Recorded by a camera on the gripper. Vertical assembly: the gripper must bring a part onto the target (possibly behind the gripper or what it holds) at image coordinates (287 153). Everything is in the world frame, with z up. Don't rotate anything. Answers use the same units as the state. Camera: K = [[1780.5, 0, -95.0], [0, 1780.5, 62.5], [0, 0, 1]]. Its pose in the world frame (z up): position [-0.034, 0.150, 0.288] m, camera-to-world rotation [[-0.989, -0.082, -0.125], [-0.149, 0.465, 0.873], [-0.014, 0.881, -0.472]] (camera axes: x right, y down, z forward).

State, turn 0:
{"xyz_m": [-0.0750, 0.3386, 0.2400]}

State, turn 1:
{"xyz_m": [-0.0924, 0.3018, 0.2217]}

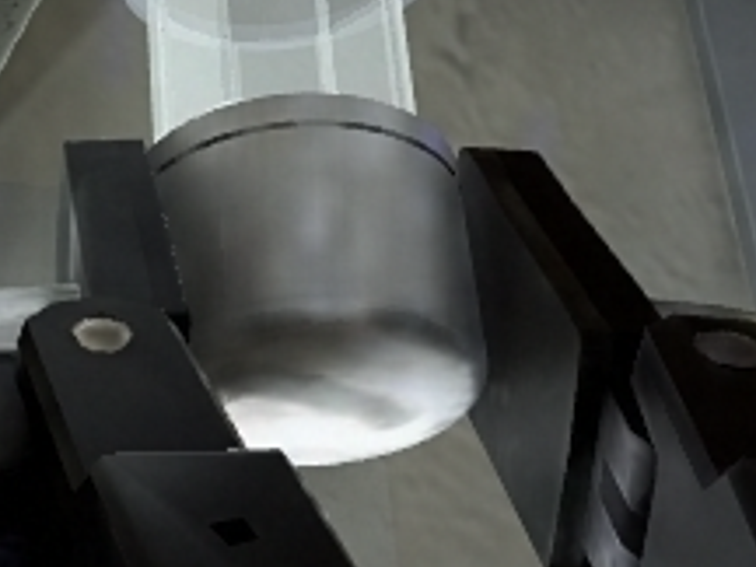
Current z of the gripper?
0.2217
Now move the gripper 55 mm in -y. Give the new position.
[-0.0924, 0.2468, 0.2217]
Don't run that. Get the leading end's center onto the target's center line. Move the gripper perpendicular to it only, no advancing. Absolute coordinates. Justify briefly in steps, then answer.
Now at [-0.0924, 0.3018, 0.2217]
Move by [-0.0009, 0.0024, 0.0000]
x: -0.0924 - 0.0009 = -0.0933
y: 0.3018 + 0.0024 = 0.3042
z: 0.2217 + 0.0000 = 0.2217
Answer: [-0.0933, 0.3042, 0.2217]
